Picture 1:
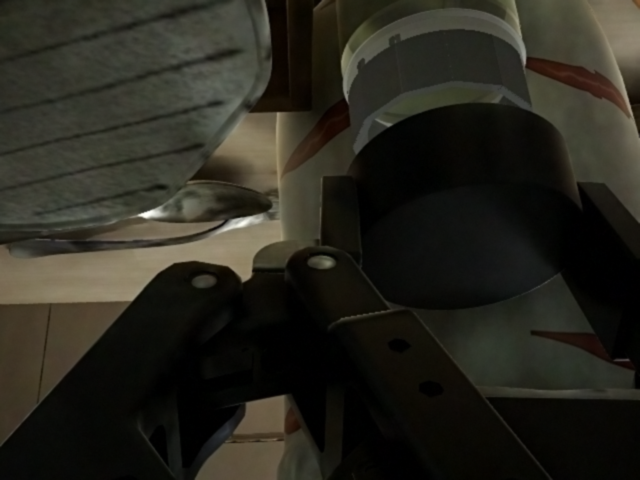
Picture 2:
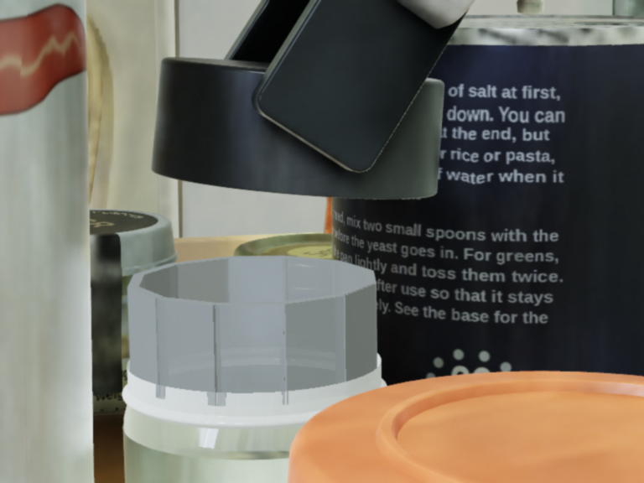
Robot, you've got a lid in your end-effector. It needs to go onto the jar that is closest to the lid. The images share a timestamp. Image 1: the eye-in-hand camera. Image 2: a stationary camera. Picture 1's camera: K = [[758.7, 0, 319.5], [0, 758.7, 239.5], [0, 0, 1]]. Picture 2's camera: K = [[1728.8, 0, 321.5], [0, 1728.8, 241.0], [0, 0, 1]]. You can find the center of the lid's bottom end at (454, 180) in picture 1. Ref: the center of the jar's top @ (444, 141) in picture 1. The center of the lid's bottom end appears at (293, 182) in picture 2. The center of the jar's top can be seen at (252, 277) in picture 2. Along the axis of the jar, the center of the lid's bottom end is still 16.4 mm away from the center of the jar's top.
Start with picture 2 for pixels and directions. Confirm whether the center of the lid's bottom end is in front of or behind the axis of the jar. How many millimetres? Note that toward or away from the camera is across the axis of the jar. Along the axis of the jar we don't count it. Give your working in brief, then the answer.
Picture 2: leading end at (293, 182), jar at (252, 277)
Picture 1: leading end at (454, 180), jar at (444, 141)
Let g be the gap along the axis, d the offset away from picture 2's camera, and s the offset to the right in picture 2
s ≈ 7.5 mm
In picture 2 it looks 16.6 mm out along the axis: 0.98 g + 0.18 d = 16.6
In picture 1 it looks 0.8 mm across the axis (right is positive): -0.91 d + 0.42 s = 0.8
Solving: g = 16.5 mm, d = 2.6 mm
So: 2.6 mm behind
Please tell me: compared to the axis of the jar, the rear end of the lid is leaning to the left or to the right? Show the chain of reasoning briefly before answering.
Leading end at (293, 182)
10 mm back along its center line: (298, 125)
If it were straight, that would be at (293, 125)
The difference has a component of 5.5 px to the right
At about 5.74 px/mm, that's 5.5 / 5.74 = 1.0 mm
Its rear end leans asin(1.0 / 10) = 6° that way, so its leading end points to the left
So: Right
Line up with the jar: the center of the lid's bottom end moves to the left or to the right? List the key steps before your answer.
Leading end at (293, 182), jar at (252, 277)
Gap along the axis ≈ 16.4 mm
Pushed straight on, it lands at (294, 273)
Its miss has a component of 42.5 px to the right
Scale that way ≈ 5.69 px/mm
Offset = 42.5 / 5.69 = 7.5 mm
So: Left
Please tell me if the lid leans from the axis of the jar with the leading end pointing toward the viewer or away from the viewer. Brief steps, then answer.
If it were straight, the lid would be seen about 83° from end-on
It's seen about 85° from end-on
Its rear end leans 85 - 83 = 2° away from the viewer, so its leading end points toward the viewer
So: Toward
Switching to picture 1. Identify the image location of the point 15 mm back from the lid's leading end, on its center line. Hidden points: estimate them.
(463, 235)
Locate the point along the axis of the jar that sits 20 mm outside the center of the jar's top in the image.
(455, 212)
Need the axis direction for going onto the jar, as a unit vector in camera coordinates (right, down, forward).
[-0.05, -0.88, 0.48]
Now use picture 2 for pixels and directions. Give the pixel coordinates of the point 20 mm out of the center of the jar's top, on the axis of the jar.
(250, 163)
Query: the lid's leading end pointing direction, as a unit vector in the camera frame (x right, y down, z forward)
[-0.09, 0.99, 0.13]
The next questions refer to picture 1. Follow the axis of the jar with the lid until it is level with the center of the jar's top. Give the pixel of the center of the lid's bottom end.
(444, 121)
